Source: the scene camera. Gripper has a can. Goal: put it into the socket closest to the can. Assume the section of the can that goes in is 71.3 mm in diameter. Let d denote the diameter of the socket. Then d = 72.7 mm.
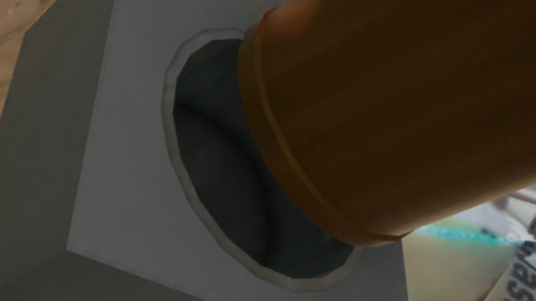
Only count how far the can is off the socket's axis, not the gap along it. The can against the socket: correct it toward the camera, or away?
toward the camera
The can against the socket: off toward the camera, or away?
away
